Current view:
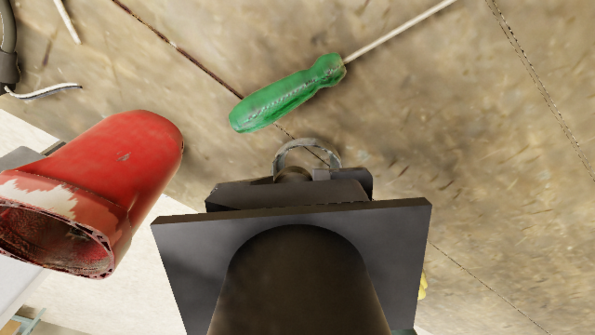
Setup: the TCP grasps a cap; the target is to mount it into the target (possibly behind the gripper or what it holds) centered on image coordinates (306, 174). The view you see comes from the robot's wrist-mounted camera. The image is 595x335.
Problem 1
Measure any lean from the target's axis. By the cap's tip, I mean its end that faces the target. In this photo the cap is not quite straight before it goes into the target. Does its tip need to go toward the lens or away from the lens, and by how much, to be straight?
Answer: Toward the lens, 18°
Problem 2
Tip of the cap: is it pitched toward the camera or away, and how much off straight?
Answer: Away, 18°
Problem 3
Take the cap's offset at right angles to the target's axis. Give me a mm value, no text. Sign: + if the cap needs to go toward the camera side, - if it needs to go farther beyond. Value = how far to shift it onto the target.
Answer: -4.2
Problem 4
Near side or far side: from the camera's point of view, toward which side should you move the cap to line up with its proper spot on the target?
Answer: Far side
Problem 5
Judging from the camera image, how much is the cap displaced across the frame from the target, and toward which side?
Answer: 10.5 mm toward the left
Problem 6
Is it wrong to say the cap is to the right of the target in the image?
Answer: Yes
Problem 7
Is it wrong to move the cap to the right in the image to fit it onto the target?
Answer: No
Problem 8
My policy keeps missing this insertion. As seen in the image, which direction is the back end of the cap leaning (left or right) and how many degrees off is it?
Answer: Right, 4 degrees
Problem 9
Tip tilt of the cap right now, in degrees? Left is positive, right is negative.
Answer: +4°
